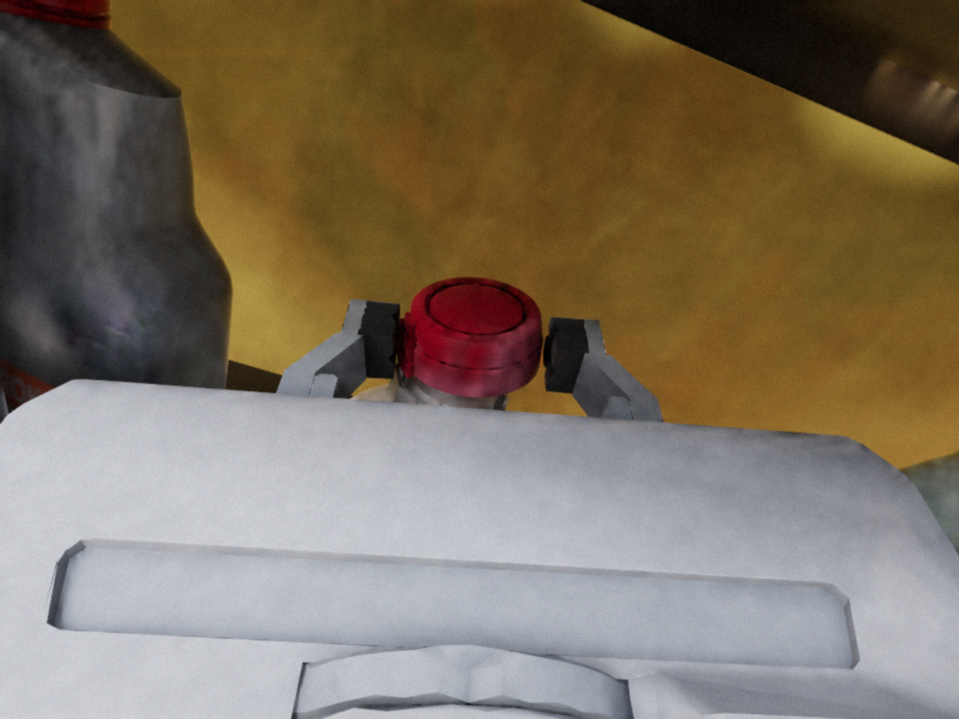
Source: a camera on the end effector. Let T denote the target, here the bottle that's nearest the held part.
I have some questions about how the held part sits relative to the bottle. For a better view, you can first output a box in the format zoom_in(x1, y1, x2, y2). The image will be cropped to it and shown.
zoom_in(340, 250, 550, 460)
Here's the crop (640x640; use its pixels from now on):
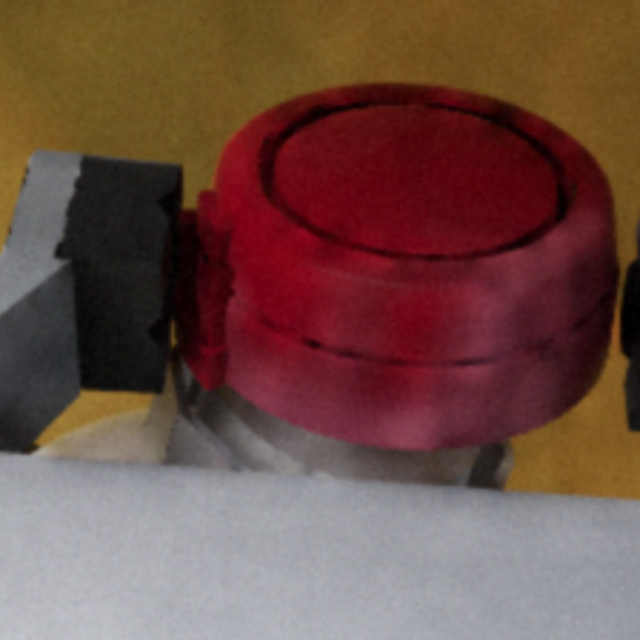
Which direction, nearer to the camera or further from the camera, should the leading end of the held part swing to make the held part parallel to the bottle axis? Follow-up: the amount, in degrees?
7 degrees nearer
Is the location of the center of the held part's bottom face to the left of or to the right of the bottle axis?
right
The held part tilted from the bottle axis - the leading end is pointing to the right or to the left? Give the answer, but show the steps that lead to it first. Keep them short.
Leading end at (392, 322)
10 mm back along its center line: (399, 243)
If it were straight, that would be at (424, 244)
The difference has a component of 22.9 px to the left
At about 9.75 px/mm, that's 22.9 / 9.75 = 2.3 mm
Its top leans asin(2.3 / 10) = 13° that way, so its leading end points to the right
=> right
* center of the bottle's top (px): (349, 395)
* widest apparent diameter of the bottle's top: 283 px
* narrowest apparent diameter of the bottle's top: 152 px
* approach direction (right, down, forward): [-0.33, 0.80, 0.49]
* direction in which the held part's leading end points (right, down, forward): [-0.08, 0.81, 0.58]
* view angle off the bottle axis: 58 degrees
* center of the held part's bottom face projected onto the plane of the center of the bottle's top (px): (358, 407)
